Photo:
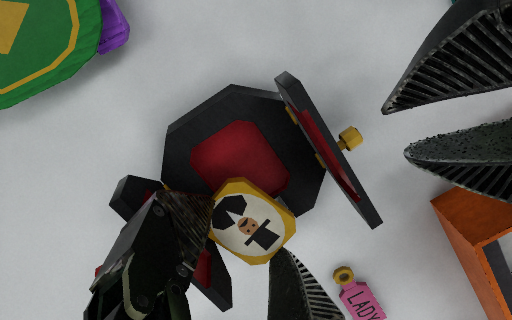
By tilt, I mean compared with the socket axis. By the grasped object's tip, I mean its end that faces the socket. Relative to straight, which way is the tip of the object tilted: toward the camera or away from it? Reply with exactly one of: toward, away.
away
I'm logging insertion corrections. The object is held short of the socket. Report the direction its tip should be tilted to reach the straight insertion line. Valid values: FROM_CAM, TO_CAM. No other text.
TO_CAM
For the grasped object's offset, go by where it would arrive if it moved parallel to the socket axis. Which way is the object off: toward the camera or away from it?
Away from the camera, 29 mm.
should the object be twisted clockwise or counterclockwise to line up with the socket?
clockwise
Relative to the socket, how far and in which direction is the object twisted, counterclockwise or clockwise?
It's twisted 17° counterclockwise.
